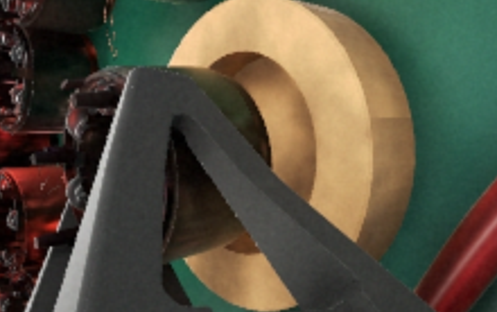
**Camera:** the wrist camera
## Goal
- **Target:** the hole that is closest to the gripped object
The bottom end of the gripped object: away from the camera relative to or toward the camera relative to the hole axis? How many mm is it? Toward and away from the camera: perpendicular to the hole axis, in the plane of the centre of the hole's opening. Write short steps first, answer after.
Leading end at (212, 156), hole at (238, 153)
Gap along the axis ≈ 2.8 mm
Pushed straight in, it lands at (220, 155)
Its miss has a component of 17.9 px away from the camera
Scale that way ≈ 2.4 px/mm
Offset = 17.9 / 2.4 = 7.5 mm
Answer: Away, 7.5 mm
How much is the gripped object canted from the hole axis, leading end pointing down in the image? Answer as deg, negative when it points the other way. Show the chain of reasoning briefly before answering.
Leading end at (212, 156)
30 mm back along its center line: (116, 169)
If it were straight, that would be at (115, 160)
The difference has a component of 8.7 px down in the image
At about 4.18 px/mm, that's 8.7 / 4.18 = 2.1 mm
Its rear end leans asin(2.1 / 30) = 4° that way, so its leading end points up in the image
Answer: -4
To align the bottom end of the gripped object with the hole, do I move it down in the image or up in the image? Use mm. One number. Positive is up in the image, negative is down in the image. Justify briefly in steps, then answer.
Leading end at (212, 156), hole at (238, 153)
Gap along the axis ≈ 2.8 mm
Pushed straight in, it lands at (220, 155)
Its miss has a component of 2.0 px down in the image
Scale that way ≈ 3.63 px/mm
Offset = 2.0 / 3.63 = 0.6 mm
Answer: 0.6
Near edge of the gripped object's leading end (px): (271, 153)
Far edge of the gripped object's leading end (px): (165, 158)
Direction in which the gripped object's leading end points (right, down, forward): [0.73, -0.10, 0.68]
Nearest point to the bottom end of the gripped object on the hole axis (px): (230, 153)
